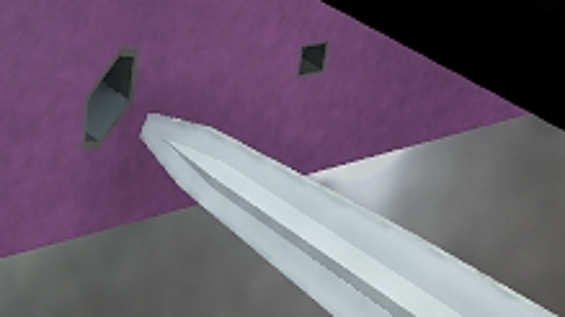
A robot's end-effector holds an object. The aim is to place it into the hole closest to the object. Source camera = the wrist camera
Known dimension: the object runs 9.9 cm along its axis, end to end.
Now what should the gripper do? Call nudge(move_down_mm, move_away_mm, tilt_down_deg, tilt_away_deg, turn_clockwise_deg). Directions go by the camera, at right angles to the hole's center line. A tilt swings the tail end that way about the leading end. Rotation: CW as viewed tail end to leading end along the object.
nudge(0.1, 0.9, 1, -4, 0)

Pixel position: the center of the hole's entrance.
[109, 99]

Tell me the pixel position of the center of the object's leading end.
[148, 125]

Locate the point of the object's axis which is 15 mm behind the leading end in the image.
[290, 221]

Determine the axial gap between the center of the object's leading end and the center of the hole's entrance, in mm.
5

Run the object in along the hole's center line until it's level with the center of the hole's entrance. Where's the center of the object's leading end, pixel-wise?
[102, 93]

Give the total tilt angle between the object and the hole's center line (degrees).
4
